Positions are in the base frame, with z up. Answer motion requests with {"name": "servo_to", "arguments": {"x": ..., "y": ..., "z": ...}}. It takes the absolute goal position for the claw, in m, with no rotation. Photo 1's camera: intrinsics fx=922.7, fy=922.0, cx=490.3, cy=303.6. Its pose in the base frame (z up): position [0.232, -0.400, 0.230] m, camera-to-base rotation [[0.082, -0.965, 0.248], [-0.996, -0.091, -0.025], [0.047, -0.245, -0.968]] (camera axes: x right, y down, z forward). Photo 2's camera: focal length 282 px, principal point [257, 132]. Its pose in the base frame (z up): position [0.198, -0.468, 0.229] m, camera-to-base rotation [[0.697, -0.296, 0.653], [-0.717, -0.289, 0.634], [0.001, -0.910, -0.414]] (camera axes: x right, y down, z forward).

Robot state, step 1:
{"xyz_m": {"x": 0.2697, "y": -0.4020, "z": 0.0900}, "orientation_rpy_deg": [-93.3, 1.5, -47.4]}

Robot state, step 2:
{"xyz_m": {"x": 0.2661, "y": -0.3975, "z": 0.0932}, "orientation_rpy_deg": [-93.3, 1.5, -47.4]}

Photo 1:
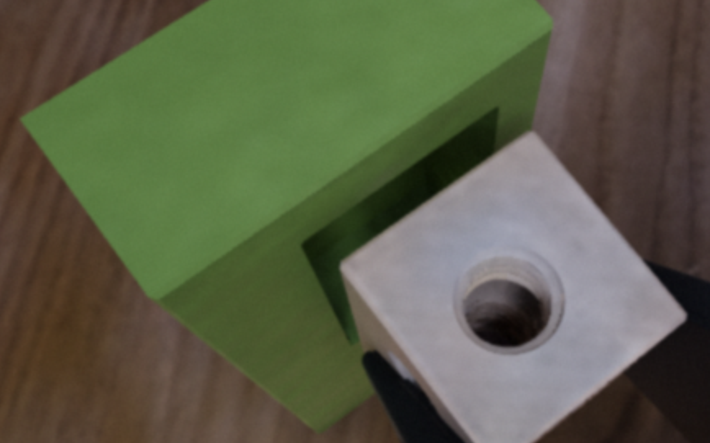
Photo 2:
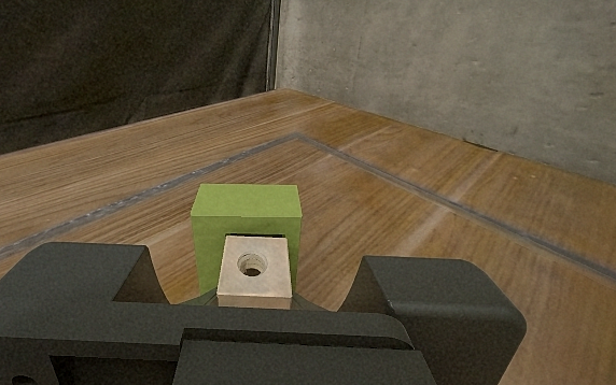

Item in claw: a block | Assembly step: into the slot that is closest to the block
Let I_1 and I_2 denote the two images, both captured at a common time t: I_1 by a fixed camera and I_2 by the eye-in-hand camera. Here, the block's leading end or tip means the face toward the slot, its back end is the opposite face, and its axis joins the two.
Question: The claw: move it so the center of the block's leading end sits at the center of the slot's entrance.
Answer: {"name": "servo_to", "arguments": {"x": 0.2703, "y": -0.3936, "z": 0.0876}}
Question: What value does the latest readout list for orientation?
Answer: [-93.3, 1.5, -47.4]
